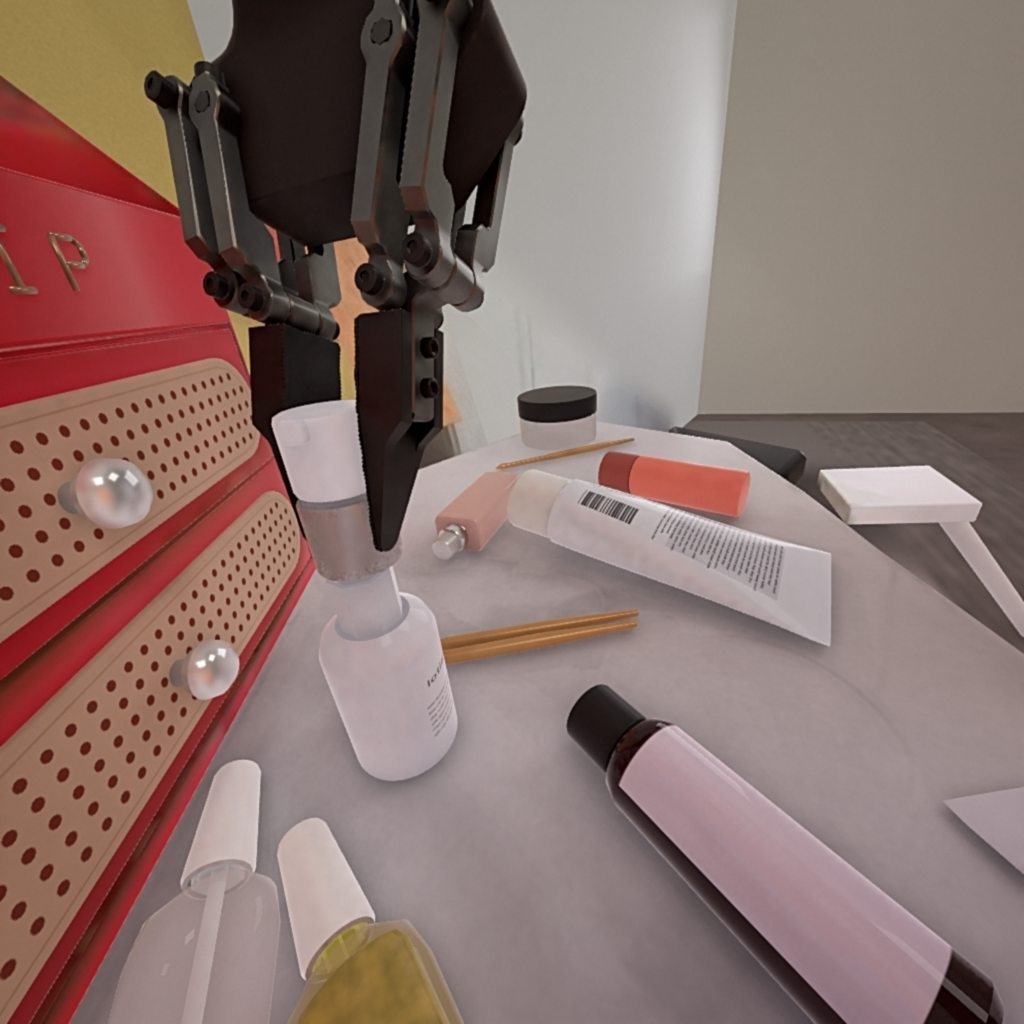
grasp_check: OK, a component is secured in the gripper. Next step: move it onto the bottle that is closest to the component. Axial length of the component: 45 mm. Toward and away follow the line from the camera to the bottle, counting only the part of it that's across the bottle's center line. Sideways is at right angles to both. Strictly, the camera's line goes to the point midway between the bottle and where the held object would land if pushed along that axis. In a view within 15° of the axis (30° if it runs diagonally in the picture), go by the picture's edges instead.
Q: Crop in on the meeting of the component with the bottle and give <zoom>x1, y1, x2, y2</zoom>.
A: <zoom>160, 320, 480, 640</zoom>
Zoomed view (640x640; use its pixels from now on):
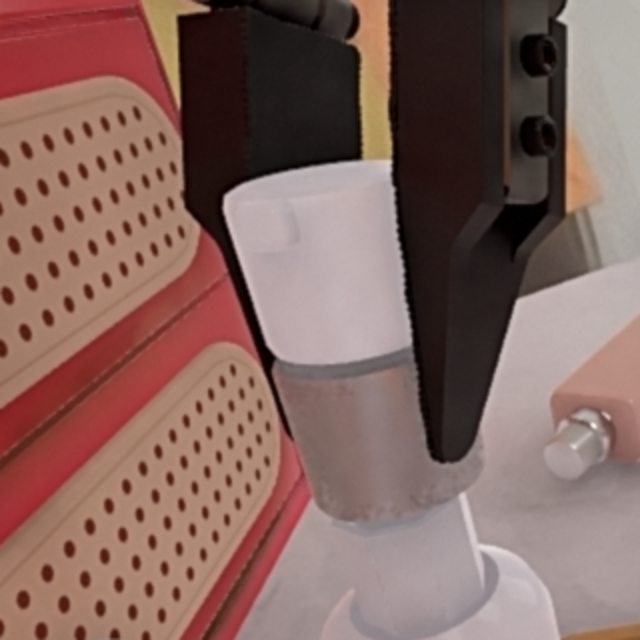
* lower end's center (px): (404, 479)
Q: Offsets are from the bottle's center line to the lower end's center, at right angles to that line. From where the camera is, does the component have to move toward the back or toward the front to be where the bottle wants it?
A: back
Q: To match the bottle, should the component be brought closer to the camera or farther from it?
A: Farther
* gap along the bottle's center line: 4.9 mm
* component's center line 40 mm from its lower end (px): (331, 214)
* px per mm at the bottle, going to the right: 6.9
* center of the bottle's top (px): (397, 497)
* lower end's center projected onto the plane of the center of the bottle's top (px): (412, 506)
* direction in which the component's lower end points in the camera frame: [0.10, 0.91, 0.41]
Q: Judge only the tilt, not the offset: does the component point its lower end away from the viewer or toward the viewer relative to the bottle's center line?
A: toward
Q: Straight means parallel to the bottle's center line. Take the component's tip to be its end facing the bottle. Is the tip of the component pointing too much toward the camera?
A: Yes
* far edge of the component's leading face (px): (393, 446)
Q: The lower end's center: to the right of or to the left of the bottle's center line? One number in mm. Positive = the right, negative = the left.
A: +1.7
